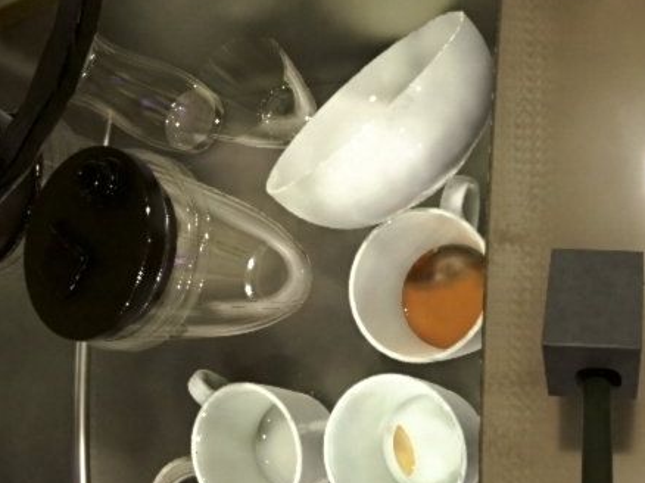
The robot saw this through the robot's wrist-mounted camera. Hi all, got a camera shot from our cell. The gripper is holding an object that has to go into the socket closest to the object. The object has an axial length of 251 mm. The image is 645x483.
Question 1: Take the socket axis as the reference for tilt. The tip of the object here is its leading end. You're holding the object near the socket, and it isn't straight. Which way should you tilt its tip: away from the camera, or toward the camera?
toward
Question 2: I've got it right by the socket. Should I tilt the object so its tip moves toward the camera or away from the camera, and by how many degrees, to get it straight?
Tip toward the camera, 11.8°
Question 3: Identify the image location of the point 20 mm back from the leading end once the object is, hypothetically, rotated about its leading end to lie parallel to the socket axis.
(592, 451)
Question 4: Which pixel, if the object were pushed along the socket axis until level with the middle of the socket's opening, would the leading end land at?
(597, 374)
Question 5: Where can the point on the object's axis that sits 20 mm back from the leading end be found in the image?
(597, 444)
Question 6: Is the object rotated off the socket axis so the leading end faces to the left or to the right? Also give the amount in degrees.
3.1° left
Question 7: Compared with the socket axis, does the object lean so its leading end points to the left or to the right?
left
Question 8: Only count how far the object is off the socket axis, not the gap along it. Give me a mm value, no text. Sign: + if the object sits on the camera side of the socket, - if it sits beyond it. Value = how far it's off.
3.0
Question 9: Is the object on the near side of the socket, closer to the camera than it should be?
Yes
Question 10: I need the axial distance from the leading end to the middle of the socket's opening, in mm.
2.9
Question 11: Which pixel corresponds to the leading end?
(596, 383)
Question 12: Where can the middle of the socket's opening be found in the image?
(598, 380)
